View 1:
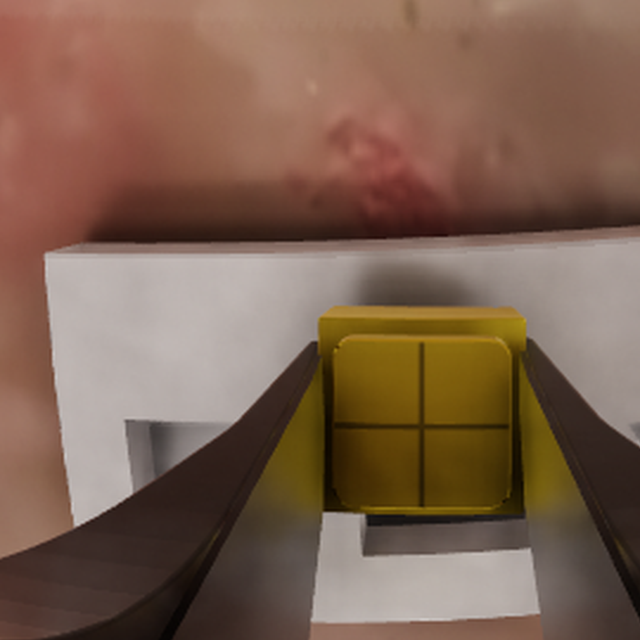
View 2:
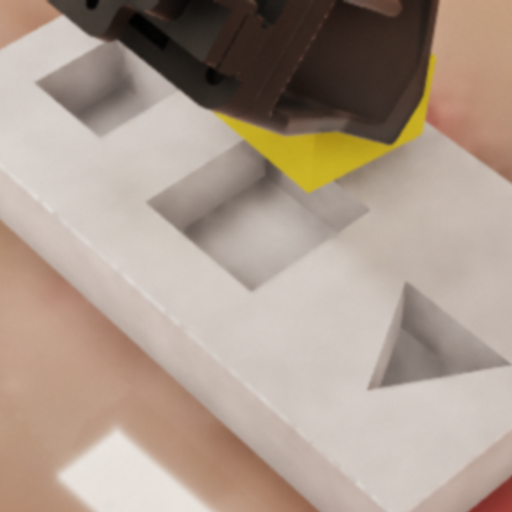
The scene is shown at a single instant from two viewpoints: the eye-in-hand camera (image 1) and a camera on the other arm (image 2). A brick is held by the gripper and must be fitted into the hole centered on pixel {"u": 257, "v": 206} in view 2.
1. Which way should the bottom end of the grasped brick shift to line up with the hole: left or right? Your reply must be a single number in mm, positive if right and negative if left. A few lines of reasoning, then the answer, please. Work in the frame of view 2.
Leading end at [316, 122], hole at [257, 206]
Gap along the axis ≈ 8.7 mm
Pushed straight in, it lands at [315, 153]
Its miss has a component of 57.4 px right
Scale that way ≈ 4.73 px/mm
Offset = 57.4 / 4.73 = 12.1 mm
=> -12.1

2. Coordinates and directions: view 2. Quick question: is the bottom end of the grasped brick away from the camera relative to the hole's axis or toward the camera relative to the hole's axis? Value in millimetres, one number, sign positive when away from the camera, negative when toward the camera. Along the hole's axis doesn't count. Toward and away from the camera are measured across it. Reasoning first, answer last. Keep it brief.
View 2: leading end at [316, 122], hole at [257, 206]
View 1: leading end at [423, 395], hole at [444, 477]
Let g be the gap along the axis, d the offset away from view 2's camera, and s the offset to the right in view 2
s ≈ 12.1 mm
In view 2 it looks 16.9 mm out along the axis: 0.7 g + 0.71 d - 0.02 s = 16.9
In view 1 it looks -14.8 mm out along the axis: 0.37 g - 0.64 d - 0.67 s = -14.8
Solving: g = 8.8 mm, d = 15.5 mm
=> +15.5

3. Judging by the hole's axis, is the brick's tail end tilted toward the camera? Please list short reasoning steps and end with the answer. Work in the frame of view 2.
If it were straight, the brick would be seen about 48° from end-on
It's seen about 52° from end-on
Its tail end leans 52 - 48 = 4° away from the camera, so its leading end points toward the camera
=> No

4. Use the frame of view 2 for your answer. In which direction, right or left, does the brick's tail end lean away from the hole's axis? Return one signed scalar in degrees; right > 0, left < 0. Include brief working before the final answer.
Leading end at [316, 122]
10 mm back along its center line: [320, 82]
If it were straight, that would be at [317, 84]
The difference has a component of 3.2 px right
At about 4.92 px/mm, that's 3.2 / 4.92 = 0.7 mm
Its tail end leans asin(0.7 / 10) = 4° that way, so its leading end points left
=> +4
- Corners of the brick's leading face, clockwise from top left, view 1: [332, 305], [514, 306], [513, 480], [333, 479]
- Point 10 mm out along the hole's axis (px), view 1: [445, 497]
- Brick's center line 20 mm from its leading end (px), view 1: [421, 420]
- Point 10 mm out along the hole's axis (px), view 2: [257, 170]
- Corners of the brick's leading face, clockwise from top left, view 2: [209, 110], [324, 56], [423, 134], [307, 194]
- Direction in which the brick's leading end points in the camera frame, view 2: [-0.07, 0.59, 0.80]
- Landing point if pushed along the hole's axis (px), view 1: [423, 382]

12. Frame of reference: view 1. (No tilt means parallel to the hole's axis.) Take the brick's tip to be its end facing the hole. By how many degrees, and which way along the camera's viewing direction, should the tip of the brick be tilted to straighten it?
5° toward the camera

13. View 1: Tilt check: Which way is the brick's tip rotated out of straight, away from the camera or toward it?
The tip is rotated 5° away from the camera.
